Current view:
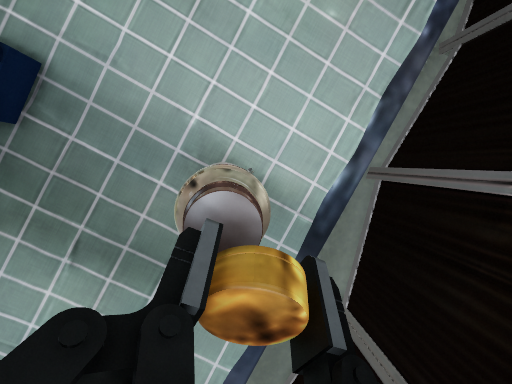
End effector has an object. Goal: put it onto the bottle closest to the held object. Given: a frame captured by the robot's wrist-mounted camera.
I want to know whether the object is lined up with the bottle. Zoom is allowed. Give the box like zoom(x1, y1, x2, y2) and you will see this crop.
zoom(70, 114, 340, 384)
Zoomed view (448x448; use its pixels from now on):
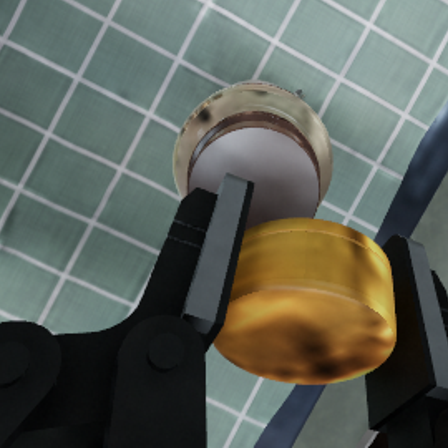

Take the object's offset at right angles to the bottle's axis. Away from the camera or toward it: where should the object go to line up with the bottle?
Toward it
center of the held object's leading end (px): (305, 274)

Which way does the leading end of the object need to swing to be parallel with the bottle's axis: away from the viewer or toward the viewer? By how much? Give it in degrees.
away, 30°
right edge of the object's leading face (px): (390, 276)

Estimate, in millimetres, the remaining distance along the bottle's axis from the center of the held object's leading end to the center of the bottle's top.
Unclear when looking along the axis: roughly 5 to 18 mm. A look from the side would settle it.
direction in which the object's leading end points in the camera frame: [0.05, -0.60, 0.80]
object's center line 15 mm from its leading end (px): (301, 337)
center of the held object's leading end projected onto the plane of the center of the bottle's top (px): (300, 252)
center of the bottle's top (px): (254, 192)
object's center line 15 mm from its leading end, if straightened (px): (313, 307)

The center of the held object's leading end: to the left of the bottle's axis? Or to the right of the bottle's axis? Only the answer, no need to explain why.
right

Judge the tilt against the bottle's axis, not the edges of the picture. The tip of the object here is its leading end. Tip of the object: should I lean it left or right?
Left.

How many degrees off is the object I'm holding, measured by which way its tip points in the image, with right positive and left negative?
12°
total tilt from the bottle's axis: 32°
